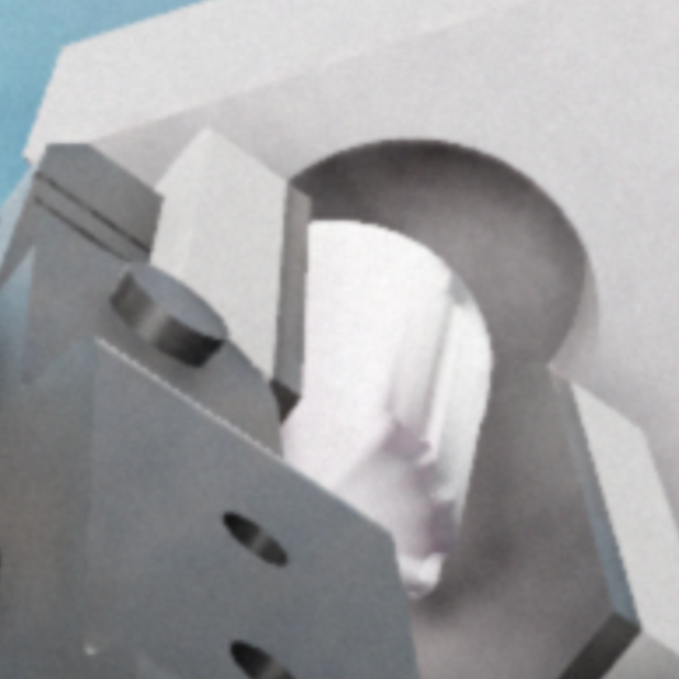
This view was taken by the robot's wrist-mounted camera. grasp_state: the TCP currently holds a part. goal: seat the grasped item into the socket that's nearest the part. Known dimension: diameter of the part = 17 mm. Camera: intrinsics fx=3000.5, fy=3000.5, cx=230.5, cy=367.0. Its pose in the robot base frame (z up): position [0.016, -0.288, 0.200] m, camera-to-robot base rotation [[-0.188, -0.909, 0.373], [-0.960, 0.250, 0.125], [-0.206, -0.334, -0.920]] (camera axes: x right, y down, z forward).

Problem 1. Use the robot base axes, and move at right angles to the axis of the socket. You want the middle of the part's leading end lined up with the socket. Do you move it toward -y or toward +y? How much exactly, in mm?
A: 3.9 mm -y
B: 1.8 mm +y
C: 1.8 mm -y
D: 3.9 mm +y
A
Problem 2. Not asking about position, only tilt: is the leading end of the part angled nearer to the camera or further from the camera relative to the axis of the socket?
nearer
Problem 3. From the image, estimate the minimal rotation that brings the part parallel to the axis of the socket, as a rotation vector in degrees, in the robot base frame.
[6, 7, 5]
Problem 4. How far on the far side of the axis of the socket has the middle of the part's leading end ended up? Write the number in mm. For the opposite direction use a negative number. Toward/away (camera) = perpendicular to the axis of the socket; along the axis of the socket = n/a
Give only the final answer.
0.2
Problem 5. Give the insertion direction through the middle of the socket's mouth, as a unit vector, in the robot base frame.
[0.65, 0.00, -0.76]
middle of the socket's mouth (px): [408, 321]
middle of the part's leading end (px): [340, 356]
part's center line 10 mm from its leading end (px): [321, 444]
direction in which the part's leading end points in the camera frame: [0.13, -0.48, 0.87]
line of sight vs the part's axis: 29°
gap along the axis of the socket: 5.2 mm
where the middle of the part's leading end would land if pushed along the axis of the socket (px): [340, 326]
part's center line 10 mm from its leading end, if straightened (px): [340, 419]
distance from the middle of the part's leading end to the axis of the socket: 4.0 mm
